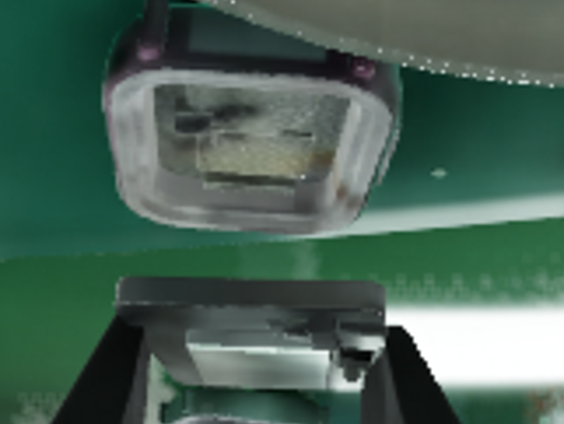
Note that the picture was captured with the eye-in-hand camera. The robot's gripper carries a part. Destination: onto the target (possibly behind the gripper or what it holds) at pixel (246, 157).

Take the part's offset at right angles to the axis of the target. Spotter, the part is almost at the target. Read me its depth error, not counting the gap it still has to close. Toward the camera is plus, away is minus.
-2 mm
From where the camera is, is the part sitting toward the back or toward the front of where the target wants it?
back
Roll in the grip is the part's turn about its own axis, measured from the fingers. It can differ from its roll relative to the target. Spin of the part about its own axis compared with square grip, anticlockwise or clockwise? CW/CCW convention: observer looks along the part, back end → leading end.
Anticlockwise
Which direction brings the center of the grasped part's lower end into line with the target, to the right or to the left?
Left
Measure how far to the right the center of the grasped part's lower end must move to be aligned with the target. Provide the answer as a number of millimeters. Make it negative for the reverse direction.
-4
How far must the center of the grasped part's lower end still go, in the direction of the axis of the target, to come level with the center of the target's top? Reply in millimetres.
22 mm
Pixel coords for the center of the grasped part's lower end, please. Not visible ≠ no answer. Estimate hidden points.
(265, 329)
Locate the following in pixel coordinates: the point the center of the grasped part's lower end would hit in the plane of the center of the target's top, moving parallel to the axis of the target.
(273, 166)
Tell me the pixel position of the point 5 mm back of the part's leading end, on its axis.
(263, 368)
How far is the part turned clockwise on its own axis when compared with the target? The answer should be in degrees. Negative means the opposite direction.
-10
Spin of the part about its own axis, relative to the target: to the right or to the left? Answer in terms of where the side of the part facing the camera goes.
Left
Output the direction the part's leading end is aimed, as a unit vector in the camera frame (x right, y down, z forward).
[0.05, -0.88, 0.48]
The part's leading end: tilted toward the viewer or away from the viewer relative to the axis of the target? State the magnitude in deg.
Toward, 1 deg
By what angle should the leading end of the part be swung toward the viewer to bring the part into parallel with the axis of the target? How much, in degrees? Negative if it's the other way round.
-1
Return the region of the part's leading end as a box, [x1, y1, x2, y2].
[111, 273, 387, 368]
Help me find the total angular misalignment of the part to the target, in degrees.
1 deg
